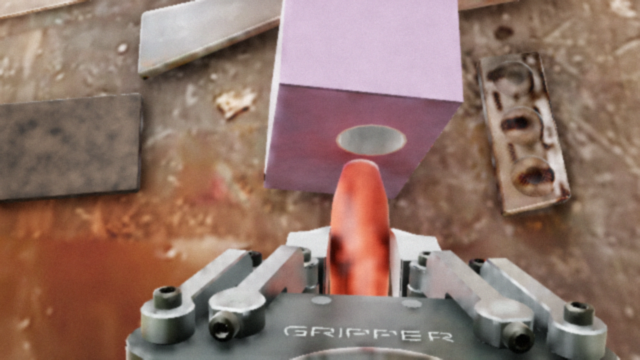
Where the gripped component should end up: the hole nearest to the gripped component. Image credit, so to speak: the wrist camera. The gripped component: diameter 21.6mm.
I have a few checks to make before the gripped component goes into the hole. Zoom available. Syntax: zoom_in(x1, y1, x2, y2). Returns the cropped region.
zoom_in(250, 90, 500, 340)
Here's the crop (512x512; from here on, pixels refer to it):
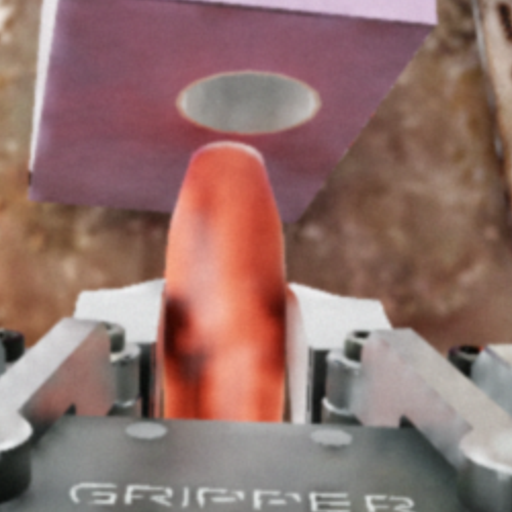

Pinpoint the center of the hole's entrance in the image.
(248, 104)

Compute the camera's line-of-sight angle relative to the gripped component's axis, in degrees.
58°

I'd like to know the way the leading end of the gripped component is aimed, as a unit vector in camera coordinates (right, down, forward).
[0.05, -0.85, 0.52]

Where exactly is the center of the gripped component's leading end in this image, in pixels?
(226, 161)

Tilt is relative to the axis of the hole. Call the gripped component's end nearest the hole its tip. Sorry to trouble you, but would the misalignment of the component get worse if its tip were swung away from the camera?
Yes

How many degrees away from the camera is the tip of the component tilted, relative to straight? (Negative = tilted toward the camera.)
9°

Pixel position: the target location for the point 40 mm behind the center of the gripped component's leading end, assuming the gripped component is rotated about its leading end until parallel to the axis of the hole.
(224, 367)

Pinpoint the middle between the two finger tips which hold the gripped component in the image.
(224, 289)

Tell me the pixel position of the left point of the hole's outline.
(180, 104)

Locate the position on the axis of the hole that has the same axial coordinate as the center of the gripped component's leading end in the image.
(247, 134)

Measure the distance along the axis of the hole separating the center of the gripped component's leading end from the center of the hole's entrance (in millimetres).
6.0 mm

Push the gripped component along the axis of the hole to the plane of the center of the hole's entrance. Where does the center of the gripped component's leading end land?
(227, 133)

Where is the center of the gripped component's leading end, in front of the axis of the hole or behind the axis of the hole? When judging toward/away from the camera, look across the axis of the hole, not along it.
Behind

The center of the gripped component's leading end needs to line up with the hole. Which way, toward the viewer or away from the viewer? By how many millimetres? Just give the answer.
Toward, 12.7 mm

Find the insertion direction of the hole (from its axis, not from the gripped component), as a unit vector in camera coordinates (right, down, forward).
[0.04, -0.92, 0.38]
